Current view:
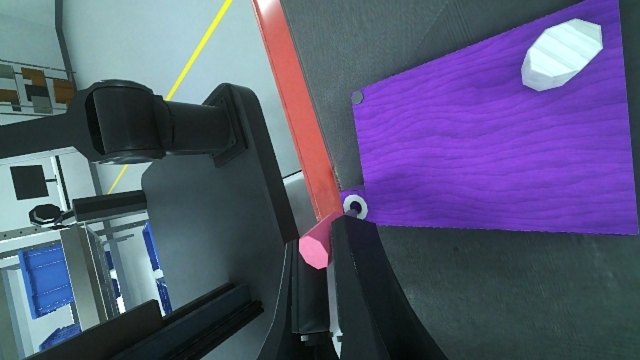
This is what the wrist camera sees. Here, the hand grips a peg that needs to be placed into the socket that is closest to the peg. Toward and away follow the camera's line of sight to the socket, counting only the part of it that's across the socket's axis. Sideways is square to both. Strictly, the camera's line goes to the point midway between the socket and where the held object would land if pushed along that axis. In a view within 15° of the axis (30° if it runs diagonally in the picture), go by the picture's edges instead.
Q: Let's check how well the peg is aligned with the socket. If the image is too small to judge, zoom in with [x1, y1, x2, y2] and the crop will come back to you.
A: [310, 160, 410, 260]
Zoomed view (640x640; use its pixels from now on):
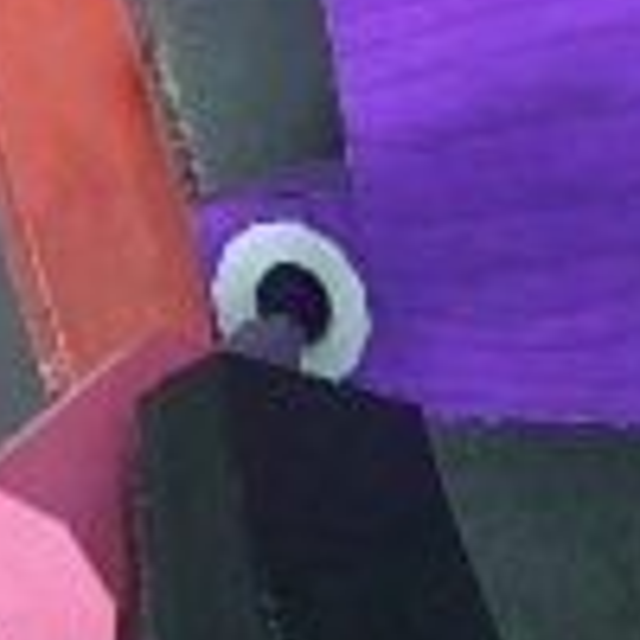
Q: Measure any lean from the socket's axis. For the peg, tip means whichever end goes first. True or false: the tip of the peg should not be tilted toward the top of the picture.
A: True
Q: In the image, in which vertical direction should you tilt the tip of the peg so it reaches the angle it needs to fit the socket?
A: Down
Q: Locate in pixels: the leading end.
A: (287, 332)
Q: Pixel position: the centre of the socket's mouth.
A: (287, 307)
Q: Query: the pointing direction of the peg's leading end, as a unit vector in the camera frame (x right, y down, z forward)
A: [0.56, -0.32, 0.76]
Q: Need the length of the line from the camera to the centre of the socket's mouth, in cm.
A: 16.1 cm
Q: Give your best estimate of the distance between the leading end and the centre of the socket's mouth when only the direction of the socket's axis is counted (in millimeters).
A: 3.5
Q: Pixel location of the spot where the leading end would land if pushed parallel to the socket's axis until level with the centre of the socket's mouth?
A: (303, 324)
